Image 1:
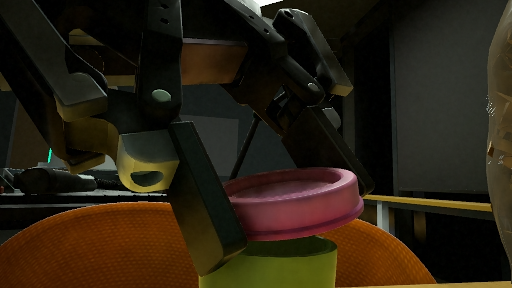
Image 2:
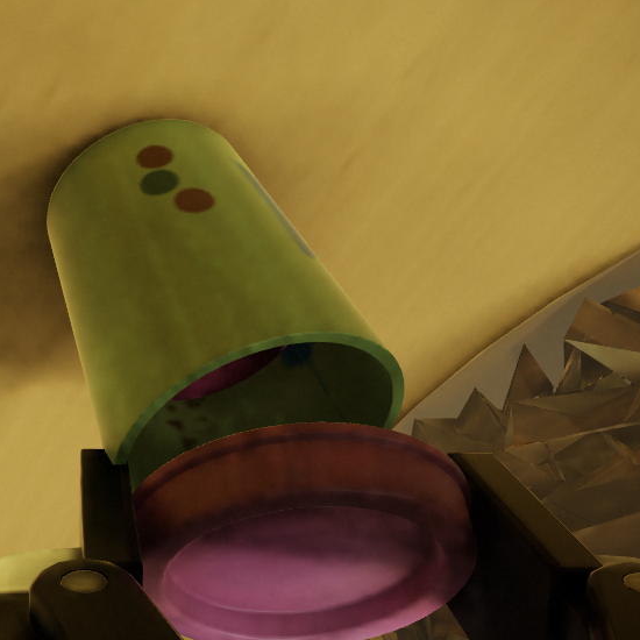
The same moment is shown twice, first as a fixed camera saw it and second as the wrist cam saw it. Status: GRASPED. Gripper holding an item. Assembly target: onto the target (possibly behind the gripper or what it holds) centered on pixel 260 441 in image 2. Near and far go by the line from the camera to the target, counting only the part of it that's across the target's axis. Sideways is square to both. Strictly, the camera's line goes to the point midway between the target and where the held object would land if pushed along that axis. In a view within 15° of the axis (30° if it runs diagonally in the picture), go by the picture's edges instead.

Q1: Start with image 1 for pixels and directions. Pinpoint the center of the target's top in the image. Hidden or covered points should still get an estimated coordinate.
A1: (267, 239)
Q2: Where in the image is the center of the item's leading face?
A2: (283, 209)
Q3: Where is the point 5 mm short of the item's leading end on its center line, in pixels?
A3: (281, 194)
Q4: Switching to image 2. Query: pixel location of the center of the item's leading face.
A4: (292, 520)
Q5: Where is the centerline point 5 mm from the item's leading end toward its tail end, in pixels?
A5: (297, 551)
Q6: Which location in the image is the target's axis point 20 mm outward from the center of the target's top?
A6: (317, 558)
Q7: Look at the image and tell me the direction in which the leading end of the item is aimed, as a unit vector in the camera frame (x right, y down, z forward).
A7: [-0.01, -0.75, 0.66]
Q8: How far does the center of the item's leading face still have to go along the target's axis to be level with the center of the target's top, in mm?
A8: 10 mm
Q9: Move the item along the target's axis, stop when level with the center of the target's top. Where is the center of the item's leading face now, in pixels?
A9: (265, 463)
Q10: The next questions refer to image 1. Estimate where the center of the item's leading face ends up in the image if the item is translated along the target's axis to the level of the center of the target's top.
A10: (282, 242)
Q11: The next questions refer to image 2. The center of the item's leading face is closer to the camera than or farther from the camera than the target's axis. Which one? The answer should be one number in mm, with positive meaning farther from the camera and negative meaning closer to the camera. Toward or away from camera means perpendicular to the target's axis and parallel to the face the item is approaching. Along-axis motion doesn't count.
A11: 6
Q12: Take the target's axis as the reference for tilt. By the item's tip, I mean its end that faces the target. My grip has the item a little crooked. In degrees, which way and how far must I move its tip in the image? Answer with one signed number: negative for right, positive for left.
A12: 14.7°
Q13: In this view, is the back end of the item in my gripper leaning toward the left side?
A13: Yes
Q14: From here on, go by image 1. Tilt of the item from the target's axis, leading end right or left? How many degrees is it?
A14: right, 9.2 degrees
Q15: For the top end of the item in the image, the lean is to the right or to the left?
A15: left
